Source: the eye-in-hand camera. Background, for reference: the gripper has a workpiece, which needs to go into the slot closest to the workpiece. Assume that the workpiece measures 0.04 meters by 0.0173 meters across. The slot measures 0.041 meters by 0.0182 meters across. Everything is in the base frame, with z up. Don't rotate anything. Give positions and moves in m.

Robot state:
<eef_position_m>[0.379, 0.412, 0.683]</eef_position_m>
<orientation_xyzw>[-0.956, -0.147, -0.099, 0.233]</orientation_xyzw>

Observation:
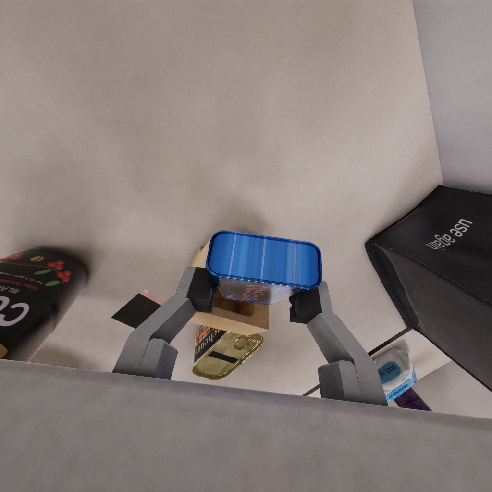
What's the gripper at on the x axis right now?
0.379 m

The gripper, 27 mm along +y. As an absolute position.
[0.379, 0.439, 0.683]
